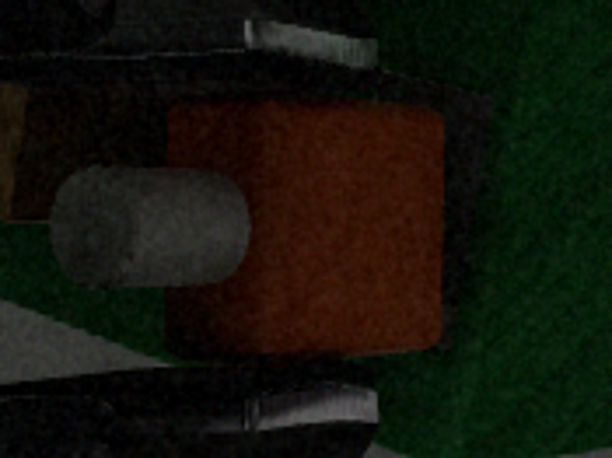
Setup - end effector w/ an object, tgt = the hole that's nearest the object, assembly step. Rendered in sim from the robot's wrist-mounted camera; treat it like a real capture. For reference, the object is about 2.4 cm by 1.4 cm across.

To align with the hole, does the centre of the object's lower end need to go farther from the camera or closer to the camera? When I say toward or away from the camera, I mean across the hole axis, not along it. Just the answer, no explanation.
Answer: farther

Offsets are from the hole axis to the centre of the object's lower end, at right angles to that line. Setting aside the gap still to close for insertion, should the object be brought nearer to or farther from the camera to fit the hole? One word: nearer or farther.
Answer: farther

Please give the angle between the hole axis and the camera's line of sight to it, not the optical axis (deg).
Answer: 45 degrees

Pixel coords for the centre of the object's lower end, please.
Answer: (399, 226)

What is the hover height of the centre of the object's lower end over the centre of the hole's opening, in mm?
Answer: 3 mm

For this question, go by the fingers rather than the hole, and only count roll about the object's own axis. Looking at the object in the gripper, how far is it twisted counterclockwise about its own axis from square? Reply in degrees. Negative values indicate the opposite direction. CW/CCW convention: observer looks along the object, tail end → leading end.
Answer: -1

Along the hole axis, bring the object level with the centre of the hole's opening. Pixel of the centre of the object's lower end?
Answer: (420, 226)

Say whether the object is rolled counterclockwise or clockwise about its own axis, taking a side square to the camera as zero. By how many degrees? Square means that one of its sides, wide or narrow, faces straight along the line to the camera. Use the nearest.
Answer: clockwise, 1 degree

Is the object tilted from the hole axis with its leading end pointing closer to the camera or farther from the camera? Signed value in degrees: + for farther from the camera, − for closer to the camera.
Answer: 5

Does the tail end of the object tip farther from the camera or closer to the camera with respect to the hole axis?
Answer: closer

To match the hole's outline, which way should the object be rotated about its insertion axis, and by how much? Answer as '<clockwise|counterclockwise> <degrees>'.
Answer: clockwise 12

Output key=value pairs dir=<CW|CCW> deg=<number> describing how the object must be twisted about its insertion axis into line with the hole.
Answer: dir=CW deg=12
